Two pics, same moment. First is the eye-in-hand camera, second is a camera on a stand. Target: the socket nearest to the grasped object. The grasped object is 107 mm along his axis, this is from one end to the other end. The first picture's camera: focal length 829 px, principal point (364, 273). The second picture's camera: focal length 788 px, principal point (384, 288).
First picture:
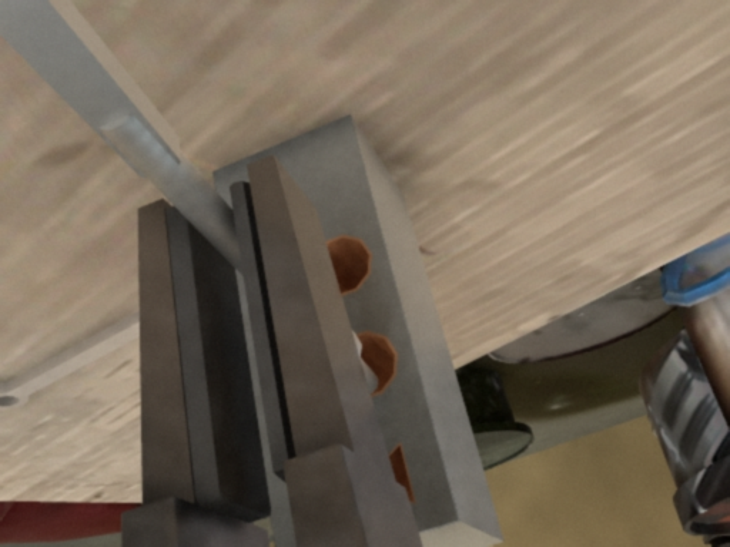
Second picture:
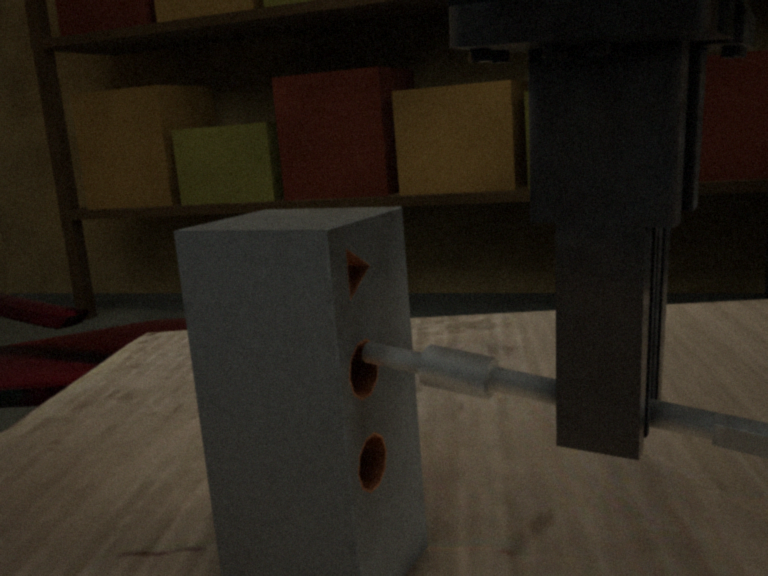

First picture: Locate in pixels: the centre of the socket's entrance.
(364, 364)
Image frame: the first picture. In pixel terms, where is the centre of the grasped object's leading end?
(367, 383)
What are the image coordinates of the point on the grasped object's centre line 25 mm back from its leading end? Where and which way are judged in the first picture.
(317, 329)
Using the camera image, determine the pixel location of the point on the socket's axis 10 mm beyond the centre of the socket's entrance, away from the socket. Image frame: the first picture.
(346, 350)
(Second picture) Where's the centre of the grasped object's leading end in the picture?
(367, 351)
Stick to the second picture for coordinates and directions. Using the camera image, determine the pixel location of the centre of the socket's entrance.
(364, 369)
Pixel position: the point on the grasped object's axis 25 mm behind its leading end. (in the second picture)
(468, 373)
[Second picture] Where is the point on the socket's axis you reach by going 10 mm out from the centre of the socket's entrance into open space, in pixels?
(403, 372)
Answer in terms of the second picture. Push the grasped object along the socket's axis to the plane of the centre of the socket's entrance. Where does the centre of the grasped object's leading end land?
(363, 351)
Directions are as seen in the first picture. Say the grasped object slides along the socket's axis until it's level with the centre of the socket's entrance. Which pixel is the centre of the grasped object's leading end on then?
(368, 384)
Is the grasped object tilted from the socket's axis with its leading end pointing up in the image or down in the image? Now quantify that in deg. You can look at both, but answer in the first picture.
7° down
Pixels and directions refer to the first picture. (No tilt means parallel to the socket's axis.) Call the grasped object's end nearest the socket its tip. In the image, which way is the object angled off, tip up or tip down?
Tip down
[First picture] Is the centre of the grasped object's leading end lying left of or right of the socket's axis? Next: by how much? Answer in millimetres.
0.9 mm right
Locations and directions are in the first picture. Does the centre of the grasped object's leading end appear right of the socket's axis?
Yes
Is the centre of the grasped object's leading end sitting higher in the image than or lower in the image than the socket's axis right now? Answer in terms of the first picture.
Lower
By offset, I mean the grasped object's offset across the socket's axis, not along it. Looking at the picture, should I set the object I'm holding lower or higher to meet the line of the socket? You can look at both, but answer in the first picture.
higher
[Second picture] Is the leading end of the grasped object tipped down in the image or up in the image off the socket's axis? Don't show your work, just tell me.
Up
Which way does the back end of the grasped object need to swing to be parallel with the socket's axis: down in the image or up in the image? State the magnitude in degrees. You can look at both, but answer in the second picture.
7° up
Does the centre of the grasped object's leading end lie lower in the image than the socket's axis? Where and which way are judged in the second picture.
No
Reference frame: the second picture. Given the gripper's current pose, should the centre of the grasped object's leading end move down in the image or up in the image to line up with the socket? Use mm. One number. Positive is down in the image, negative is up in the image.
4.0
